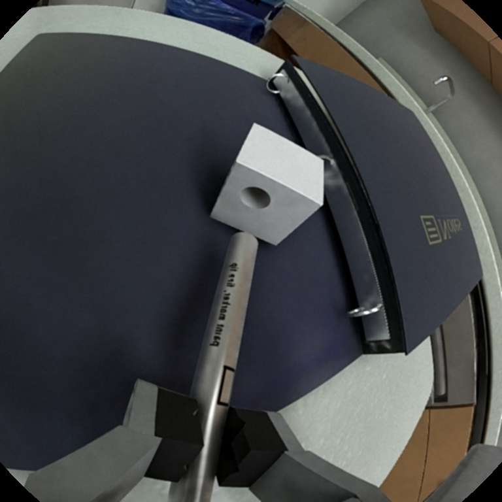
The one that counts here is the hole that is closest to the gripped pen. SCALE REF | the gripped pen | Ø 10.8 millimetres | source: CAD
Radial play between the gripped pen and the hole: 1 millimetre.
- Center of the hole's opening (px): [255, 198]
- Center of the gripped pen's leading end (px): [244, 240]
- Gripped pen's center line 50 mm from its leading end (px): [215, 371]
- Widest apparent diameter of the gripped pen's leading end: 28 px
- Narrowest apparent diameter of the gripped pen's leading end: 19 px
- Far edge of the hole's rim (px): [252, 207]
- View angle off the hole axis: 47.4°
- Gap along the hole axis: 16.2 mm
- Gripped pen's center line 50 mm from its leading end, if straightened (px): [208, 371]
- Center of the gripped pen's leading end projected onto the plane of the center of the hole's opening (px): [253, 209]
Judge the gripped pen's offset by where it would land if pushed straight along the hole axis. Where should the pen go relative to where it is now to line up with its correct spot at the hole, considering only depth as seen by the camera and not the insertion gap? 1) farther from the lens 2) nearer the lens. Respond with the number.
2
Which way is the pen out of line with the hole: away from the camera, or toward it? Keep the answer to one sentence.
It is out of line away from the camera.
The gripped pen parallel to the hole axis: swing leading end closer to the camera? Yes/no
Yes
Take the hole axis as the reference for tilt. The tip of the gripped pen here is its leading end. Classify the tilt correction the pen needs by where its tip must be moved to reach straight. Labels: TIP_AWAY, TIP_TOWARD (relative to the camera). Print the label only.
TIP_TOWARD
